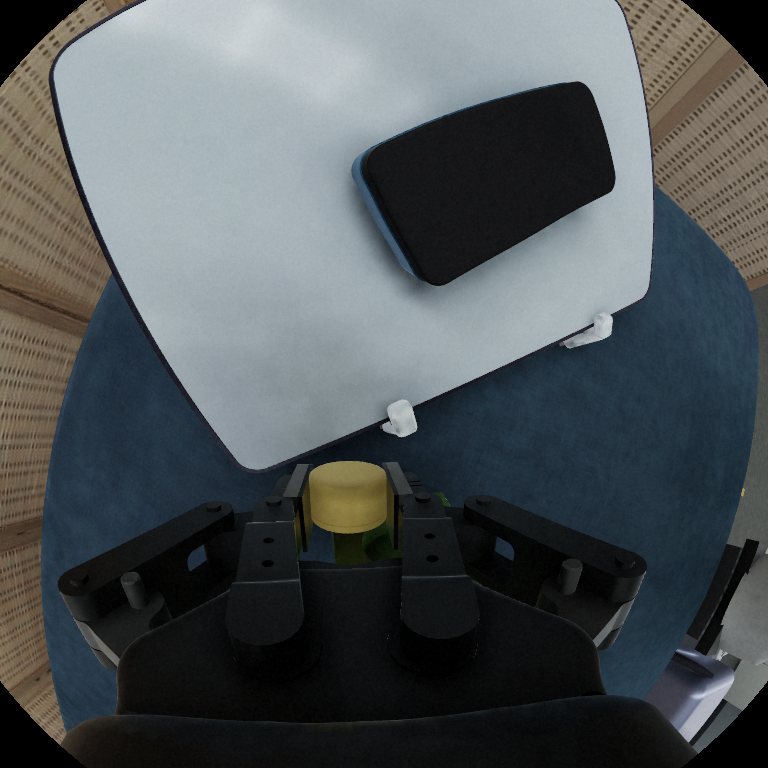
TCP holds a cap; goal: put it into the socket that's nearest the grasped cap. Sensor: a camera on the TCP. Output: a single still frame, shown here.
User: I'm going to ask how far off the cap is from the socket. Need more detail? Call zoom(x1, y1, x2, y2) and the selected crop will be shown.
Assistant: zoom(220, 380, 530, 690)
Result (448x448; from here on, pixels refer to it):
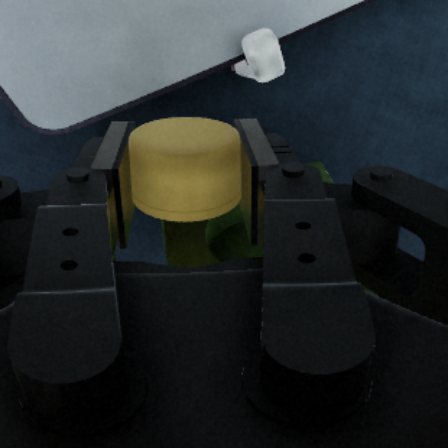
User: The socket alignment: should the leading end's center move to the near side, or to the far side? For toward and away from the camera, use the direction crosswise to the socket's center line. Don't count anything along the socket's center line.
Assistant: Near side
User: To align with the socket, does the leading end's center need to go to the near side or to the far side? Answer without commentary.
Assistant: Near side
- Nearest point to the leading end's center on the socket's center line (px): (266, 206)
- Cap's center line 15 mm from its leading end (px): (184, 146)
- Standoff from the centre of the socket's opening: 10.6 mm
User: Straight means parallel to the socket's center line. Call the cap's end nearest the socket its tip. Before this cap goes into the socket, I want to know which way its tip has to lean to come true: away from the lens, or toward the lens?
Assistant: Away from the lens
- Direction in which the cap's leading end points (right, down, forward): [0.00, 0.99, 0.10]
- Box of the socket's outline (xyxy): [205, 194, 322, 277]
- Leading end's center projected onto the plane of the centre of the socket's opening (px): (188, 220)
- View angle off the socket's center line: 44 deg
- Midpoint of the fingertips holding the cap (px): (185, 159)
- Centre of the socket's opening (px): (264, 232)
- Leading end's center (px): (186, 194)
